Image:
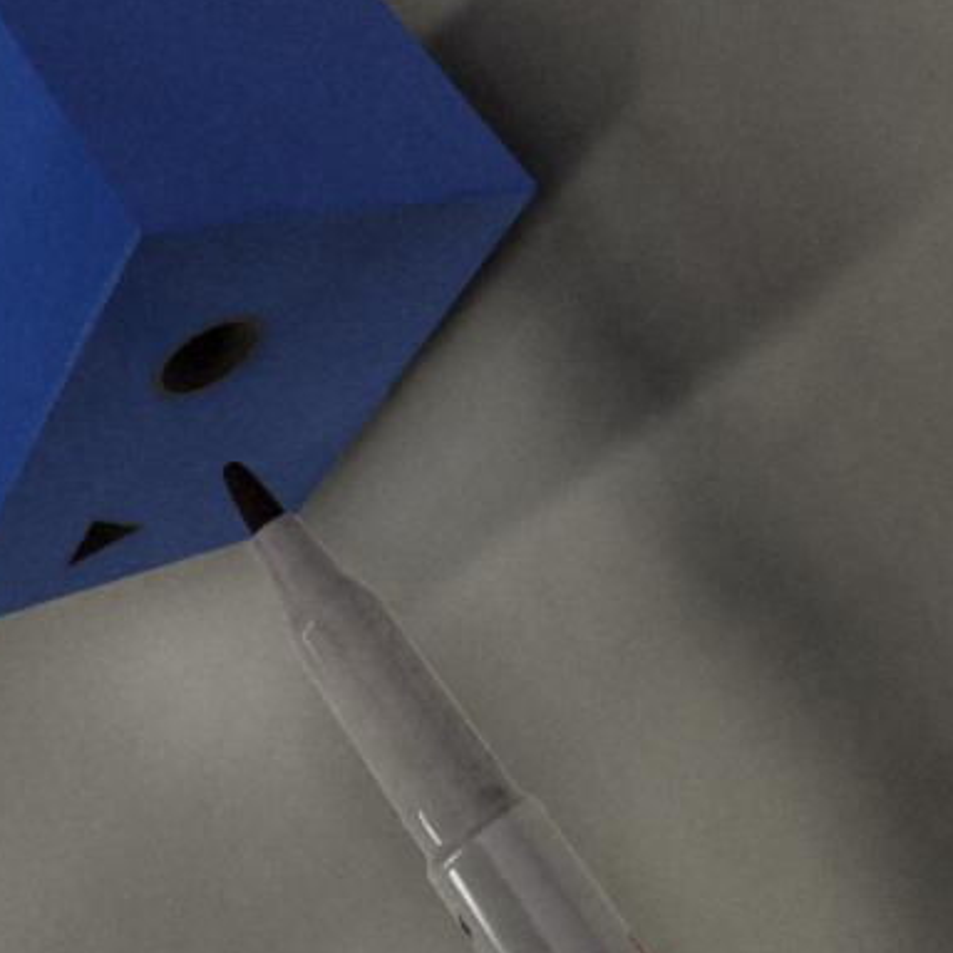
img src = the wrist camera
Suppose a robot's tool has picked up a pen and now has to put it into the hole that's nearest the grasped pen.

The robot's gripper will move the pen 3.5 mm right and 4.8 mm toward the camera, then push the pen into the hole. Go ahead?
Not yet. Tilt the pen's tail end 4° toward the camera, pivoting on its leading end. Then make that move, and push it straight in.

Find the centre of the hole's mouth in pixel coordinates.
[209, 357]

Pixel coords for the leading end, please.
[228, 464]

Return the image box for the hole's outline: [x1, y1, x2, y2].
[161, 322, 256, 392]

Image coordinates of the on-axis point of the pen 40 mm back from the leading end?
[511, 879]

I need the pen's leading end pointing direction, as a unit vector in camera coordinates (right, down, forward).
[-0.57, -0.75, 0.34]

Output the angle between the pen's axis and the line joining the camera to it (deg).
71°

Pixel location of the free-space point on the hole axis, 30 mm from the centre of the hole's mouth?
[403, 655]

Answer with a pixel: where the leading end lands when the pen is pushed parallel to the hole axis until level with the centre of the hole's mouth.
[188, 400]
